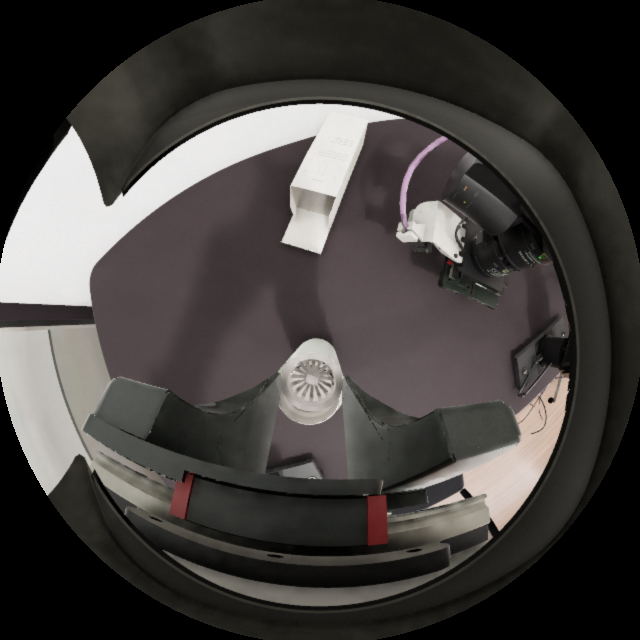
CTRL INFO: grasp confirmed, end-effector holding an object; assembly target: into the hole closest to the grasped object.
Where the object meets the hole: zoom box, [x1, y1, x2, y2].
[230, 290, 380, 440]
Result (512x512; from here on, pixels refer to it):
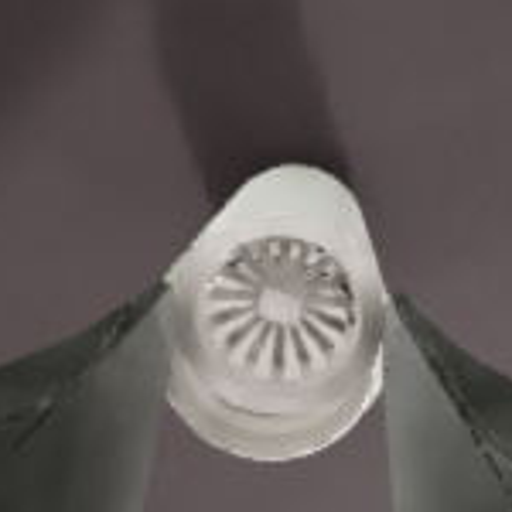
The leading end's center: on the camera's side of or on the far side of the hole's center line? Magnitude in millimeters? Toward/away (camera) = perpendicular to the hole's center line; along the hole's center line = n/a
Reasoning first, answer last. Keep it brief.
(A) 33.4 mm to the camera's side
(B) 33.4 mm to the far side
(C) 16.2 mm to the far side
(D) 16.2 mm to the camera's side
Leading end at (282, 296), hole at (266, 362)
Gap along the axis ≈ 0.5 mm
Pushed straight in, it lands at (282, 296)
Its miss has a component of 68.5 px towards the camera
Scale that way ≈ 4.22 px/mm
Offset = 68.5 / 4.22 = 16.2 mm
So: D
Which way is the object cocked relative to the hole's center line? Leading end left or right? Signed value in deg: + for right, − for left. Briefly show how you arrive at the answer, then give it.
Leading end at (282, 296)
10 mm back along its center line: (279, 308)
If it were straight, that would be at (279, 309)
The difference has a component of 0.2 px right
At about 4.84 px/mm, that's 0.2 / 4.84 = 0.0 mm
Its tail end leans asin(0.0 / 10) = 0° that way
So: 0
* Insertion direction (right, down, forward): [0.02, -0.01, 1.00]
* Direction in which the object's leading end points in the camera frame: [0.02, 0.00, 1.00]
